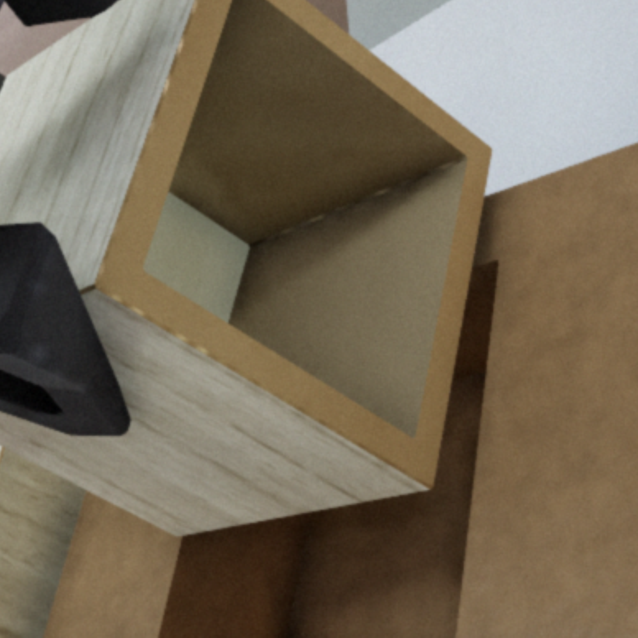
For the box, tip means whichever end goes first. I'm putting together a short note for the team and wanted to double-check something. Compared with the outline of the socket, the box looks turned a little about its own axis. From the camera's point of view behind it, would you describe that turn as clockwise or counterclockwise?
Clockwise
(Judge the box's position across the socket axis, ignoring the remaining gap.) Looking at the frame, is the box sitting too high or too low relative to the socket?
Too high
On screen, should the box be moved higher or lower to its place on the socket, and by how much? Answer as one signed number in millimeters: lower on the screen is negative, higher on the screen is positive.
-25 mm
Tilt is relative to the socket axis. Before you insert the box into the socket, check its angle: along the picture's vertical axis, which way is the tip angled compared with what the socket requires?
Up
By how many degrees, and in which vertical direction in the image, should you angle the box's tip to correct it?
2° down
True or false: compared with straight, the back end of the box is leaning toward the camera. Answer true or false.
false
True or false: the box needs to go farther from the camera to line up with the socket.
False
